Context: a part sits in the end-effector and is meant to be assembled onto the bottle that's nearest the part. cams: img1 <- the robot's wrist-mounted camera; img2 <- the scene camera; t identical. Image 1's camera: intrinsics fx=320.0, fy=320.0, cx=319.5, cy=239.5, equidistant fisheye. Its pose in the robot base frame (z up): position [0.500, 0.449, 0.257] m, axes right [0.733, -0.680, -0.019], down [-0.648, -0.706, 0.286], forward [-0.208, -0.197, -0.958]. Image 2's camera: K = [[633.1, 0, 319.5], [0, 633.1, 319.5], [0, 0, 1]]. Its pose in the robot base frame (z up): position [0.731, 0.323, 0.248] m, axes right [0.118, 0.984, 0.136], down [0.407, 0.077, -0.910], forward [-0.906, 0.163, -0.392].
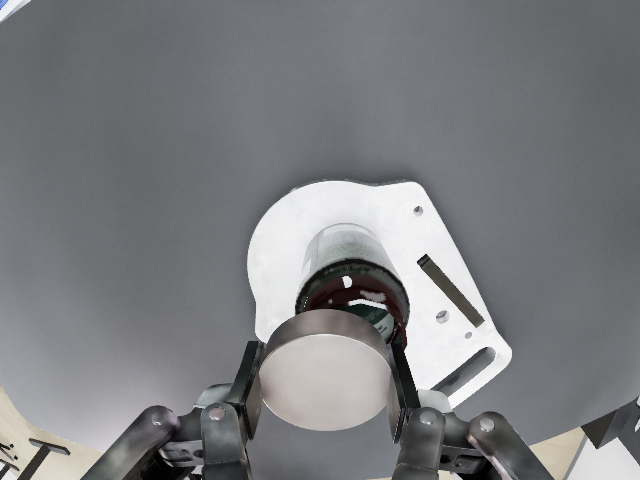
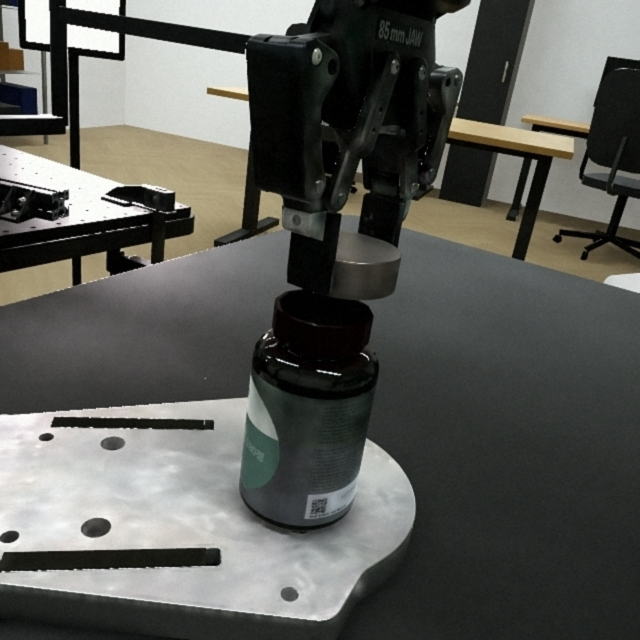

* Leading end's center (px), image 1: (326, 361)
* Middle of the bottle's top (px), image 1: (357, 344)
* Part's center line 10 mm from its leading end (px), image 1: (326, 376)
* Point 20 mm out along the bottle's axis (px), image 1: (361, 372)
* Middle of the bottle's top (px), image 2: (324, 307)
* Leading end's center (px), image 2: (340, 279)
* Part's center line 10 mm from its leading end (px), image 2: (343, 260)
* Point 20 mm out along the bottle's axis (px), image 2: (330, 268)
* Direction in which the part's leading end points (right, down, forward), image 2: [-0.13, 0.91, 0.38]
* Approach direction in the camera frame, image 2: [-0.14, 0.91, 0.39]
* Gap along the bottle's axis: 10 mm
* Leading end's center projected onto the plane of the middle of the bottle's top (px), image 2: (337, 299)
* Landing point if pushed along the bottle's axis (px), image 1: (326, 348)

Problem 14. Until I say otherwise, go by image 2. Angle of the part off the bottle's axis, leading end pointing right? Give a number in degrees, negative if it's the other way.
0.2

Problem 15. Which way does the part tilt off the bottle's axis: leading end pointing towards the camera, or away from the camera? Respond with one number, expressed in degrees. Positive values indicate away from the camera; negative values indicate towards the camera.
-0.6

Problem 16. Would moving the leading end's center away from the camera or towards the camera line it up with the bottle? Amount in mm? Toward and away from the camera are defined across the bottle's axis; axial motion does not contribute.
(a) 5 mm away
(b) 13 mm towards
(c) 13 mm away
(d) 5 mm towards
b

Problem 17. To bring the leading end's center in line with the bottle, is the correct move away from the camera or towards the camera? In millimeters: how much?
13 mm towards
